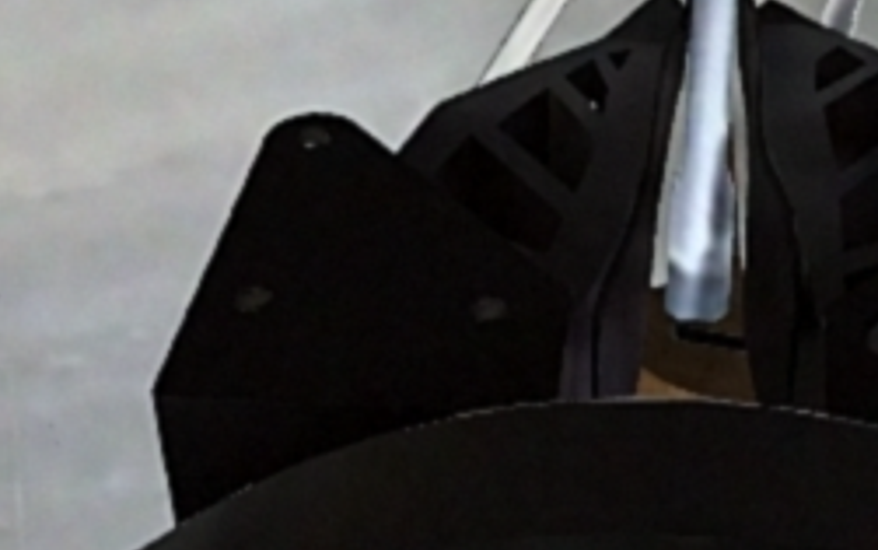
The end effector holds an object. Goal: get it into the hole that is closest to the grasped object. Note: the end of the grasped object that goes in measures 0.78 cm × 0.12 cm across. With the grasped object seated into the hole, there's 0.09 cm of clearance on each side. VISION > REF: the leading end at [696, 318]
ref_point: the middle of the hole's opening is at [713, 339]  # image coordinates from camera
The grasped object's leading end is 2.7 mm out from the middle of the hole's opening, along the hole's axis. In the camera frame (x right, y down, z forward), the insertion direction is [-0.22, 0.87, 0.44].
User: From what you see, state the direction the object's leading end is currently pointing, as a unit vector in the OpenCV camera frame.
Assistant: [-0.06, 0.85, 0.53]
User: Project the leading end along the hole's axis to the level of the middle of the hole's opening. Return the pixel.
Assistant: [691, 336]
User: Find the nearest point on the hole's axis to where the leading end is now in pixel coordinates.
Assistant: [718, 321]
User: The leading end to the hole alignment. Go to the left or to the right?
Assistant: right
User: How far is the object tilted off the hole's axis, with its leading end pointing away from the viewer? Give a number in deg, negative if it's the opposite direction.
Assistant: 6
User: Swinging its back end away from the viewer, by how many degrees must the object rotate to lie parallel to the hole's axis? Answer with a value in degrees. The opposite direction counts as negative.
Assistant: 6
